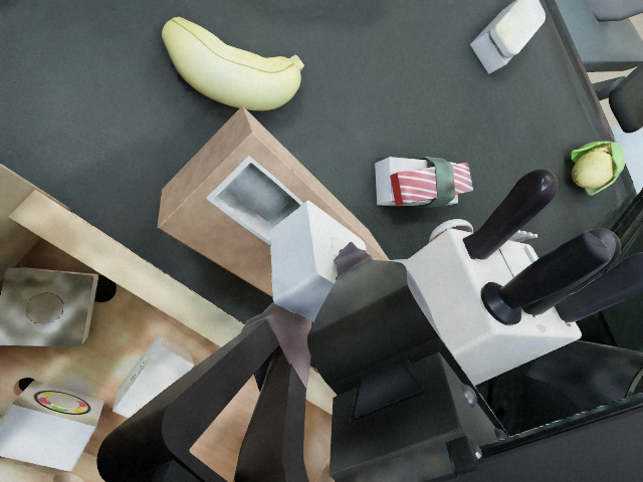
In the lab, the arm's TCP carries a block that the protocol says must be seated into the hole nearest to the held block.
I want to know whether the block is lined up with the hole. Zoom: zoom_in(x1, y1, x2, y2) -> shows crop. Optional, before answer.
zoom_in(110, 90, 440, 420)
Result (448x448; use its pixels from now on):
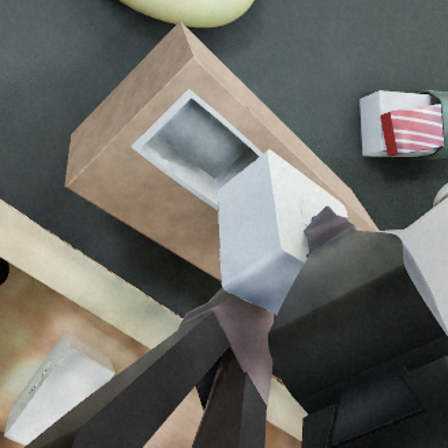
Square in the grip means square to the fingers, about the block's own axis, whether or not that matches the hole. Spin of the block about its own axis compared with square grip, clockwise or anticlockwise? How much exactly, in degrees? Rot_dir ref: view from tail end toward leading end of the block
9° anticlockwise
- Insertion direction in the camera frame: [-0.28, -0.57, 0.77]
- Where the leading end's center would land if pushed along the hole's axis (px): (262, 153)
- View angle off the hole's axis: 31°
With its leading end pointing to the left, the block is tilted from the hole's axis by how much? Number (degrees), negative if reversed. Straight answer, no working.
-11
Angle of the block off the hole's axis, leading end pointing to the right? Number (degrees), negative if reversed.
11
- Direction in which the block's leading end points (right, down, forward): [-0.12, -0.73, 0.68]
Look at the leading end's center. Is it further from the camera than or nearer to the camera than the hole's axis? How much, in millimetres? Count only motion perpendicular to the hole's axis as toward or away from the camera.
6 mm further
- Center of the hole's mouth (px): (209, 158)
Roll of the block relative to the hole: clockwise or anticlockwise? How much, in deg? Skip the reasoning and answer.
4° anticlockwise
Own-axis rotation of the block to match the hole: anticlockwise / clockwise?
Clockwise
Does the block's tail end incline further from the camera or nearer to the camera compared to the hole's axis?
Further
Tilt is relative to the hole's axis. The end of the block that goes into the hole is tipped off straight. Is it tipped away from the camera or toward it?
toward
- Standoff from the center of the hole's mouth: 28 mm
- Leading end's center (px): (283, 196)
